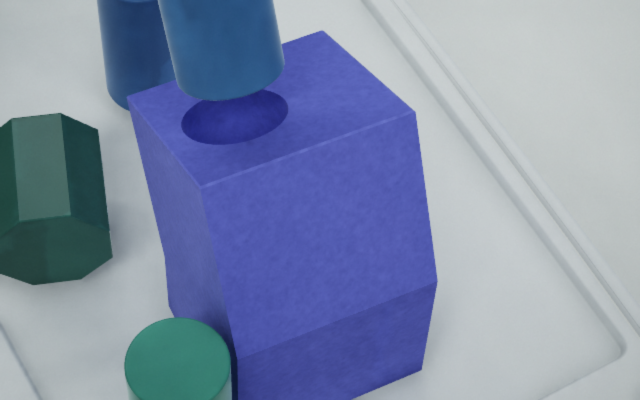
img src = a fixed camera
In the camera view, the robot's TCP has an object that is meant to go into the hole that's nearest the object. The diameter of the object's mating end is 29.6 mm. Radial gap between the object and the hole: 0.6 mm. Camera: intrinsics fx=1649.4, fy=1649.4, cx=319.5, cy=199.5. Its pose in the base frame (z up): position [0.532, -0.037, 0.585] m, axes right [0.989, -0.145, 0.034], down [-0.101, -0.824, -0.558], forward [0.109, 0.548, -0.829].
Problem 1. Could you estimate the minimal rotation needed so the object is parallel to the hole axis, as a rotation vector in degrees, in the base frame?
[-1, 1, 0]
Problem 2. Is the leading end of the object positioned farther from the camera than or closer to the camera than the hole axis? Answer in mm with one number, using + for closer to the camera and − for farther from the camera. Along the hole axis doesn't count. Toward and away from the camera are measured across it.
13.0
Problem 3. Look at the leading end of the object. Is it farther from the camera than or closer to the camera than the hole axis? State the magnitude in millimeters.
13.0 mm closer
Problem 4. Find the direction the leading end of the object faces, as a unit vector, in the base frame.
[0.13, -0.39, -0.91]
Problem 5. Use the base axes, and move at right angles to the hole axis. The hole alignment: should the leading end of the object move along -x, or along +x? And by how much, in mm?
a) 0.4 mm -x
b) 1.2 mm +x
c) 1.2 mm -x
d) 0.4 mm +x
c
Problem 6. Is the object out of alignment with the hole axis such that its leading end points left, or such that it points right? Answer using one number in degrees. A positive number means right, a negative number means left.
0.7
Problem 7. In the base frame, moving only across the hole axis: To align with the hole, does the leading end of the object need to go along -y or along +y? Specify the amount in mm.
11.8 mm +y
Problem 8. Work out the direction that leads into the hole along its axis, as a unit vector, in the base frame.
[0.12, -0.41, -0.90]
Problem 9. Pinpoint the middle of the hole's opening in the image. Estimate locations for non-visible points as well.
(234, 116)
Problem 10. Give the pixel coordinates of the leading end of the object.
(231, 72)
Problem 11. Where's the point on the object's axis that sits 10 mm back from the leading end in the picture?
(224, 40)
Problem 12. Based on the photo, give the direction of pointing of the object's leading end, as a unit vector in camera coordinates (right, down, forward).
[0.15, 0.82, 0.56]
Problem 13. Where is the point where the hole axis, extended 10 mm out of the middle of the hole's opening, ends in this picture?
(228, 85)
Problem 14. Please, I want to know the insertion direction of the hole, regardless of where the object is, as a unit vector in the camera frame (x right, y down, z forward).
[0.14, 0.83, 0.54]
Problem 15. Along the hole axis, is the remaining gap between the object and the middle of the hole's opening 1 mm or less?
No
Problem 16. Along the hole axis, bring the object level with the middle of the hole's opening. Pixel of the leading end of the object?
(243, 137)
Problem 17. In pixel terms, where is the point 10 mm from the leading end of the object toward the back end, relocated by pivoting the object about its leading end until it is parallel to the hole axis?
(224, 39)
